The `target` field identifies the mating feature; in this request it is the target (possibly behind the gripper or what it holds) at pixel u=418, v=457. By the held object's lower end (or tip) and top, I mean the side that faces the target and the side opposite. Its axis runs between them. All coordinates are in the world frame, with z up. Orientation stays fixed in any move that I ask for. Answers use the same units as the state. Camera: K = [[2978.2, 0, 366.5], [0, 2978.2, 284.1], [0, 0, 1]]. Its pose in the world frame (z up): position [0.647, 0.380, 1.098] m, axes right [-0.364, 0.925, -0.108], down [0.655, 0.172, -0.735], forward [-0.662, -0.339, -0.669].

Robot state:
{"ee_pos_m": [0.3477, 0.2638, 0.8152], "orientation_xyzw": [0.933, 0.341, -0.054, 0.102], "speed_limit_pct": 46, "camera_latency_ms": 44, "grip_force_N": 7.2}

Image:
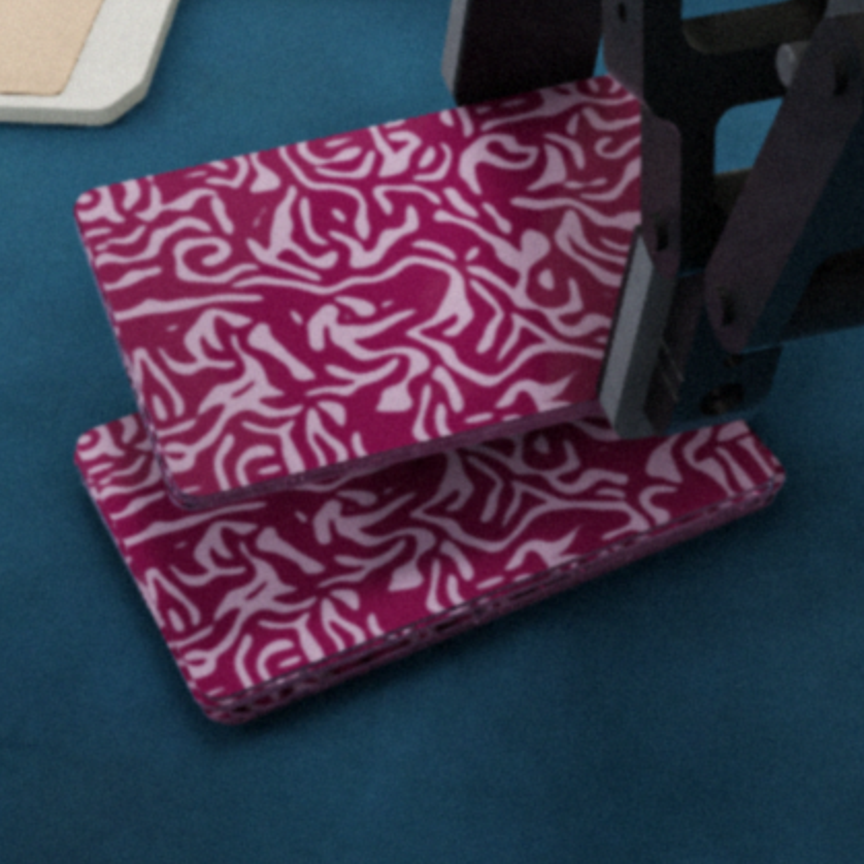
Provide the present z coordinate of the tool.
0.8152 m

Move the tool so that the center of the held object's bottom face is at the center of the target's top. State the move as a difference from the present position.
[0.0149, 0.0036, -0.0186]
